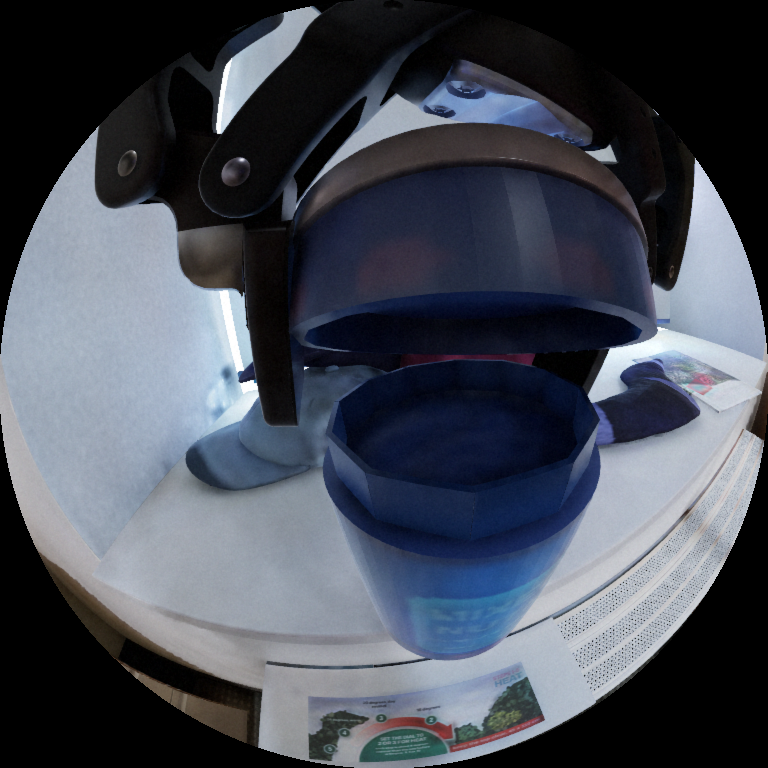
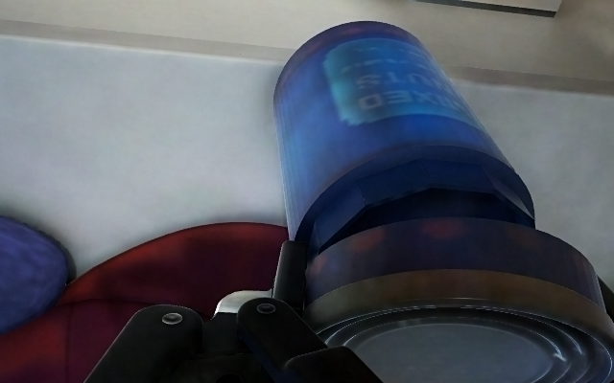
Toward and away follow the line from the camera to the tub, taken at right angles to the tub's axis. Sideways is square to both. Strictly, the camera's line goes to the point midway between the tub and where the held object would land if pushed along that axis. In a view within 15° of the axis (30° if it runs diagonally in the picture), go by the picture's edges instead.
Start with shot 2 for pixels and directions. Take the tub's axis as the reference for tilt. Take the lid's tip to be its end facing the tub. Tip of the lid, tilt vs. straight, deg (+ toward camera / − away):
9.6°

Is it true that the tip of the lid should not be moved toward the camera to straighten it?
Yes

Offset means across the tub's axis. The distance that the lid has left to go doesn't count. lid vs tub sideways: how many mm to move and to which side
2.0 mm, left

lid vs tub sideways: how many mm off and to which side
2.0 mm, right

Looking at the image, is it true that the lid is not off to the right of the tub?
No

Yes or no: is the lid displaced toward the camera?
Yes

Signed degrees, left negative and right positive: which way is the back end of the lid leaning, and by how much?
-16.0°

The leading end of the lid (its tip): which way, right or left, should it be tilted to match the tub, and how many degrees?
Left, 16.0°
